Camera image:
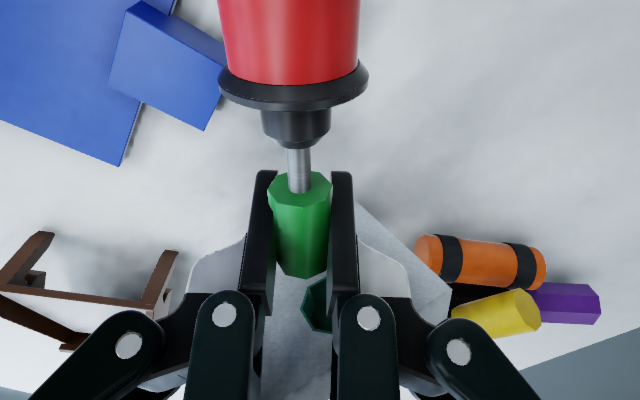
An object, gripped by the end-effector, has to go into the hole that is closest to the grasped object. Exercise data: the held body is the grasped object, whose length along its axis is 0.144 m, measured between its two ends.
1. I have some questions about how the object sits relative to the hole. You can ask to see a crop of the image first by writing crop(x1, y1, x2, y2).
crop(130, 60, 460, 390)
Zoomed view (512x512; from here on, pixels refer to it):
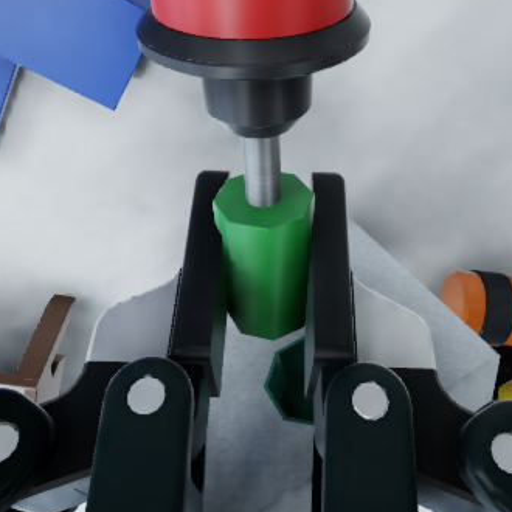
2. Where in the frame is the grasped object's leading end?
(269, 307)
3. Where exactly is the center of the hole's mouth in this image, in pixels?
(317, 376)
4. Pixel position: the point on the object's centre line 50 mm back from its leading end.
(257, 72)
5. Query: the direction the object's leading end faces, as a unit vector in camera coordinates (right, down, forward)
[0.01, 0.78, 0.63]
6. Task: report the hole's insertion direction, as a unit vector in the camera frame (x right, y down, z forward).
[0.14, 0.75, 0.64]
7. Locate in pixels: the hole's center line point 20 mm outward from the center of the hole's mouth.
(305, 317)
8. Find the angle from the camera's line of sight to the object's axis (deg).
41°
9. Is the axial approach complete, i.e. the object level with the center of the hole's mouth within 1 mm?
No
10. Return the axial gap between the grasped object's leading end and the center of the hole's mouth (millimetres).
17.3 mm
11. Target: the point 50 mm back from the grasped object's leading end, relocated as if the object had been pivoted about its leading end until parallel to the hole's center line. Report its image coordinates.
(209, 80)
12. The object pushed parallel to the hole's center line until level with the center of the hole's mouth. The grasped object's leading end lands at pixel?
(283, 357)
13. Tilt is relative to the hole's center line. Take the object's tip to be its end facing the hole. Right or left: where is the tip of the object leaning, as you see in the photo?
left
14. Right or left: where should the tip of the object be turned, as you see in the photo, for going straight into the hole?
right
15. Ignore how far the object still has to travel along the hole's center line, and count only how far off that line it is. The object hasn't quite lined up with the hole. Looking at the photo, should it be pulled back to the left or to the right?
It should be pulled back to the right.
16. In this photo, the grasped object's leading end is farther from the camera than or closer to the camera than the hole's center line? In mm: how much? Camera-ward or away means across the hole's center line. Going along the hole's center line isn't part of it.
Farther, 7.0 mm
